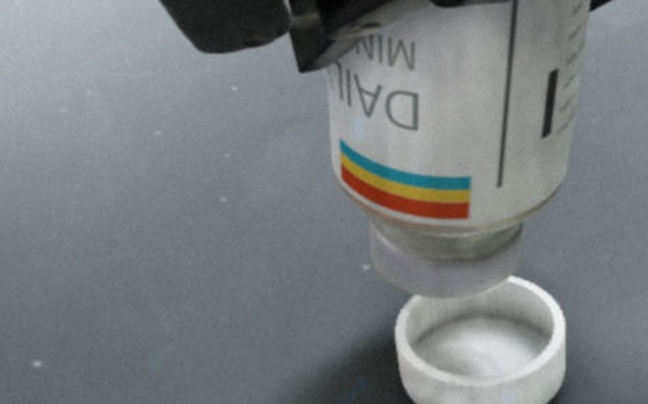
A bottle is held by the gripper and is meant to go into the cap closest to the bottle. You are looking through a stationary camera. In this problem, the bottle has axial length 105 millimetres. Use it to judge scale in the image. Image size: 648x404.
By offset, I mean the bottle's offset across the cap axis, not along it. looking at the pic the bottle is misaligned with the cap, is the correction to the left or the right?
to the right
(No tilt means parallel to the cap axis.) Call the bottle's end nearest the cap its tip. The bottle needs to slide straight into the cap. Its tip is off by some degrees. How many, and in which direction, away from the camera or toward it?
3 degrees, away from the camera.
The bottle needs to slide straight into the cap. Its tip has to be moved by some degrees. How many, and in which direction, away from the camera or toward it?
3 degrees, toward the camera.
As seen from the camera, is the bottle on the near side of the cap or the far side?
far
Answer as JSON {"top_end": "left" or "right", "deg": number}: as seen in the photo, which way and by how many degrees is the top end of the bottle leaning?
{"top_end": "right", "deg": 6}
